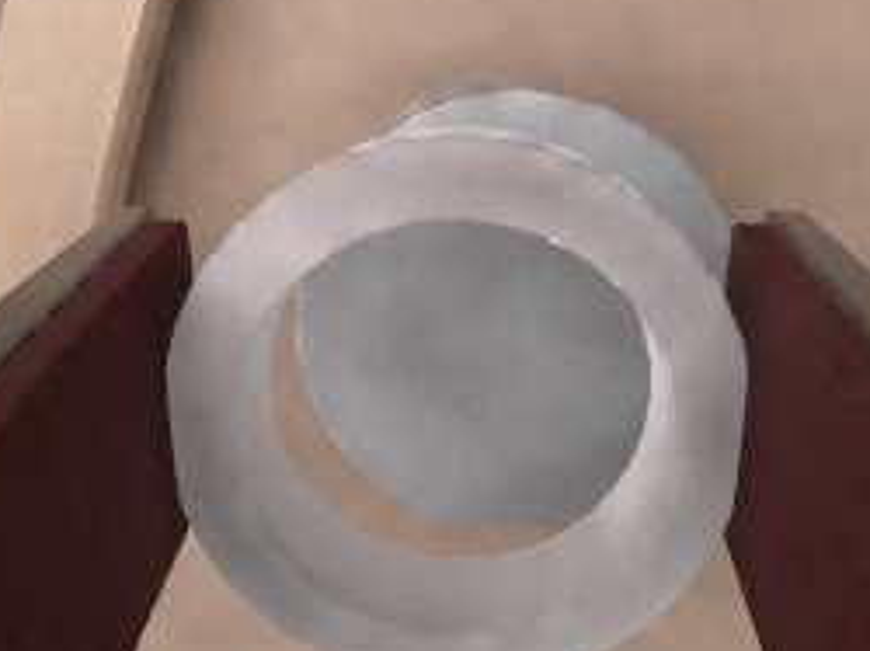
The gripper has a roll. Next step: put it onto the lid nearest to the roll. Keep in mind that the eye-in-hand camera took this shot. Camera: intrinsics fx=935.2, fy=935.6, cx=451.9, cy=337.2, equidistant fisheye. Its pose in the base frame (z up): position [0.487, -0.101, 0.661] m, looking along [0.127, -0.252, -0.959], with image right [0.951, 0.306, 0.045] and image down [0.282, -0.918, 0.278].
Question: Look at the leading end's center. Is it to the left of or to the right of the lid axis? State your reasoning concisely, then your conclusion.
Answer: Leading end at [459, 387], lid at [527, 328]
Gap along the axis ≈ 17.6 mm
Pushed straight on, it lands at [450, 332]
Its miss has a component of 74.4 px to the left
Scale that way ≈ 9.52 px/mm
Offset = 74.4 / 9.52 = 7.8 mm
Final answer: left

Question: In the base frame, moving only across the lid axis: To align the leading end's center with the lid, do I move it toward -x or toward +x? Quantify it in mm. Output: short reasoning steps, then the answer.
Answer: Move to the right ≈ 7.8 mm, along [0.82, 0.57, 0.00]
Move away from the viewer ≈ 2.1 mm, along [0.57, -0.82, 0.00]
x: 7.8 × 0.82 + 2.1 × 0.57 = 7.6 mm
Final answer: +x, 7.6 mm

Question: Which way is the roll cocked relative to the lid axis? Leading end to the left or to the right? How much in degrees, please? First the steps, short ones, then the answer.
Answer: Leading end at [459, 387]
10 mm back along its center line: [455, 430]
If it were straight, that would be at [466, 430]
The difference has a component of 9.7 px to the left
At about 13.0 px/mm, that's 9.7 / 13.0 = 0.7 mm
Its back end leans asin(0.7 / 10) = 4° that way, so its leading end points to the right
Final answer: right, 4°

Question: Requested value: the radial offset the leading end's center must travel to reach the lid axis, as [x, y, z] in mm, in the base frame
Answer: [7.6, 2.8, 0.0]

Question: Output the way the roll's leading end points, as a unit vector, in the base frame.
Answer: [0.07, 0.03, -1.00]

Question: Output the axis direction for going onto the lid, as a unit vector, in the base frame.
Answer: [0.00, 0.00, -1.00]
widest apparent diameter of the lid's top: 455 px
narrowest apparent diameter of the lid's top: 431 px
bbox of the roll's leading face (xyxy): [207, 126, 714, 607]
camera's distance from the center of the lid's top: 9.9 cm
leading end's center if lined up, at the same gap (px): [551, 383]
